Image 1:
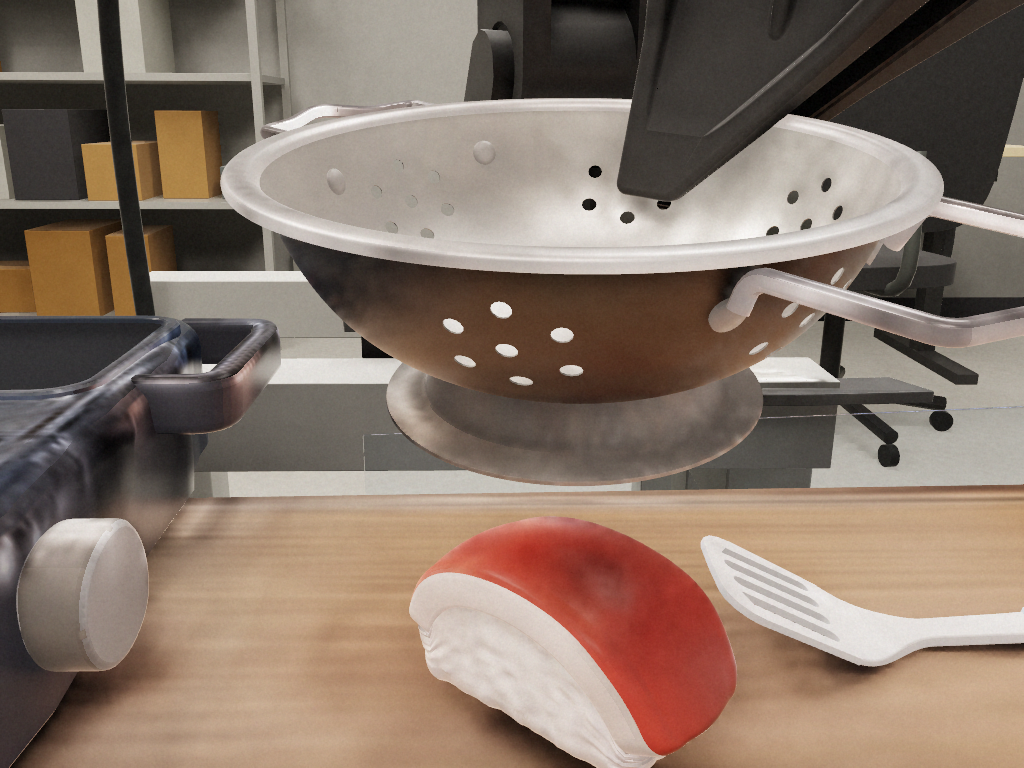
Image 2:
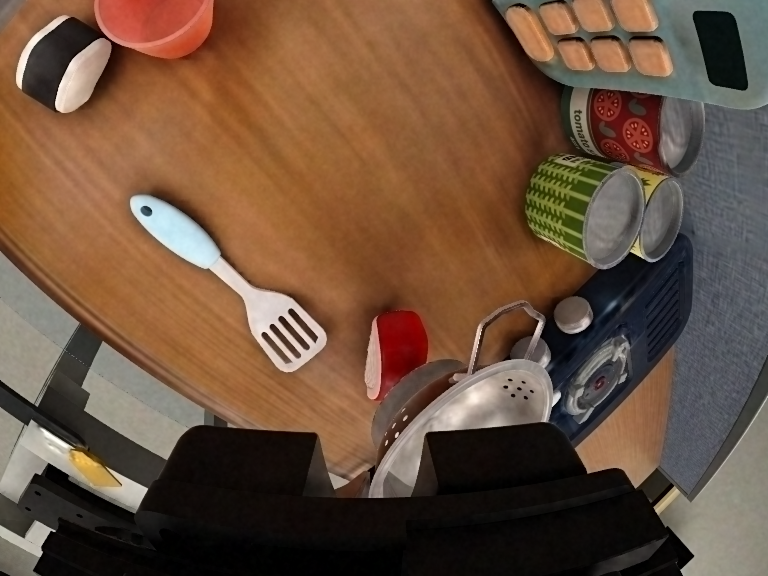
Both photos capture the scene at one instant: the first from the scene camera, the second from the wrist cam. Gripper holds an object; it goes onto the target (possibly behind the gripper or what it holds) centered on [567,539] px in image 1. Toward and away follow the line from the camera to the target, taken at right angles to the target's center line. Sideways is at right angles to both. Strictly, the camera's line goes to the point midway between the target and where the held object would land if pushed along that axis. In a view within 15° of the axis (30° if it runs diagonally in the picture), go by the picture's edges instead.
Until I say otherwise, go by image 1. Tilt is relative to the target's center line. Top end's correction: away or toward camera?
away
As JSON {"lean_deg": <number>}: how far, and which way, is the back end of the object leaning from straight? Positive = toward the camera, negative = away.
{"lean_deg": 9}
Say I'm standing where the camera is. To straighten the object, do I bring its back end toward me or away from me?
Away
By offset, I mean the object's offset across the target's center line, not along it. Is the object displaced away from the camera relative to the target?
No
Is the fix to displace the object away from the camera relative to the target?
Yes
